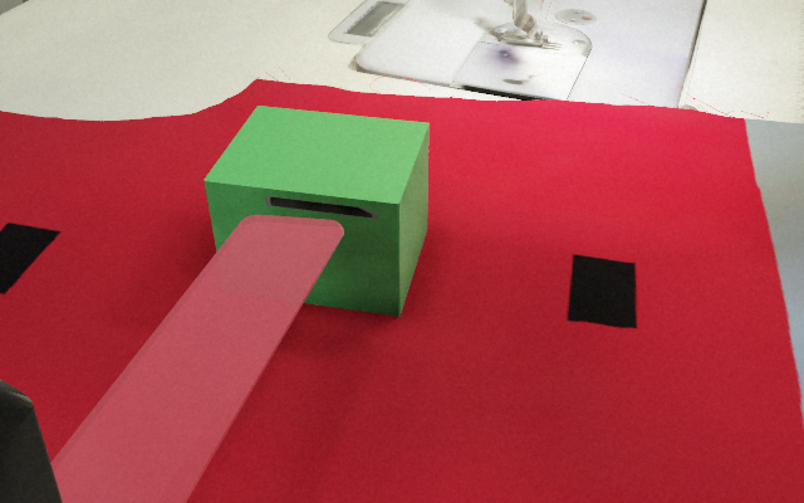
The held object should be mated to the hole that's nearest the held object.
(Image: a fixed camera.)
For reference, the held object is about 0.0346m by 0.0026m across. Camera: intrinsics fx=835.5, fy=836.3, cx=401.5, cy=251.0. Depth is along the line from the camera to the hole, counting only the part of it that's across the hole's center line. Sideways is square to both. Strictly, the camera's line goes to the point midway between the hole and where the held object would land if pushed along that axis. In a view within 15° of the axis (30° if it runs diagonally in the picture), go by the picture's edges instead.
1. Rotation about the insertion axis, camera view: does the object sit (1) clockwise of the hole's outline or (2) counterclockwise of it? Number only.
2
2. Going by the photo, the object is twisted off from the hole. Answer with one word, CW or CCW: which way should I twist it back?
CW
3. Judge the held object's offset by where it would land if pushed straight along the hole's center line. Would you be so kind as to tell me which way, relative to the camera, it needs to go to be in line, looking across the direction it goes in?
Away from the camera
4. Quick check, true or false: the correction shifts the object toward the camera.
False
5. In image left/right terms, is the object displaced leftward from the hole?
Yes
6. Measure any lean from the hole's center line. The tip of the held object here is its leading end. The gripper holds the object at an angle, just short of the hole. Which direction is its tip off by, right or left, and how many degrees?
Right, 4.2 degrees
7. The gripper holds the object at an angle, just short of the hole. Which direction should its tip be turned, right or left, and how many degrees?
Left, 4.2 degrees
